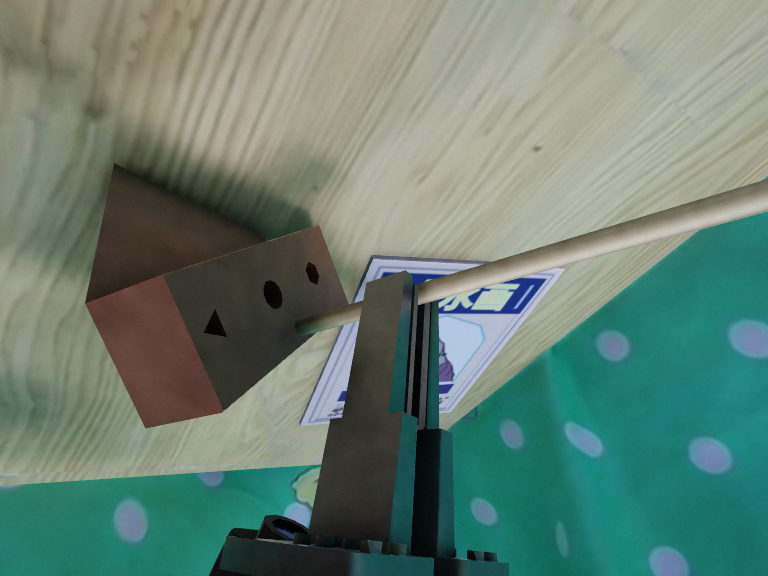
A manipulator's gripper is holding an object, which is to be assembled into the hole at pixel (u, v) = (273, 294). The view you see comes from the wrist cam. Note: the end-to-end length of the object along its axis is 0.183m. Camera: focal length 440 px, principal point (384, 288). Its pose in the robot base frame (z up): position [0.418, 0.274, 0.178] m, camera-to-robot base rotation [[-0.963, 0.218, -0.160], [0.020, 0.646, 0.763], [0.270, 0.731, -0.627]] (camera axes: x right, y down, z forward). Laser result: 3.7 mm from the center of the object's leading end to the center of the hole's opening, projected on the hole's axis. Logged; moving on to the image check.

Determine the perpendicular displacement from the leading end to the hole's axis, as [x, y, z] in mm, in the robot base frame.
[3.5, -12.7, -8.5]
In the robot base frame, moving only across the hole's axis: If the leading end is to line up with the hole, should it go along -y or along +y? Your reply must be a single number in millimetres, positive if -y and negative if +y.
13
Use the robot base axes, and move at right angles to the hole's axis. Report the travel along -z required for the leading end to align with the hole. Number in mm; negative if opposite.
8
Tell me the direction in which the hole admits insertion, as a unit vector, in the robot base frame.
[0.87, 0.42, -0.27]
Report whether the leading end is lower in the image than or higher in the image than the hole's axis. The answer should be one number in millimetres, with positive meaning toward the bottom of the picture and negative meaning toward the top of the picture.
15
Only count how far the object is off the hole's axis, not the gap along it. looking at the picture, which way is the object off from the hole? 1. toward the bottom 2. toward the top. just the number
1
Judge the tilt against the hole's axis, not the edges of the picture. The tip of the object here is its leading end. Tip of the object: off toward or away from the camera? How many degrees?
Away, 13.1°
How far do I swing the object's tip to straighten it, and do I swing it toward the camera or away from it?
13.1°, toward the camera
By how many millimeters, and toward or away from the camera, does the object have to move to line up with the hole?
5 mm toward the camera.
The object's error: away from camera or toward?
Away from the camera.
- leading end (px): (299, 328)
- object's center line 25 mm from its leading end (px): (349, 314)
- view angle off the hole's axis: 55.5 degrees
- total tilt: 13.1 degrees
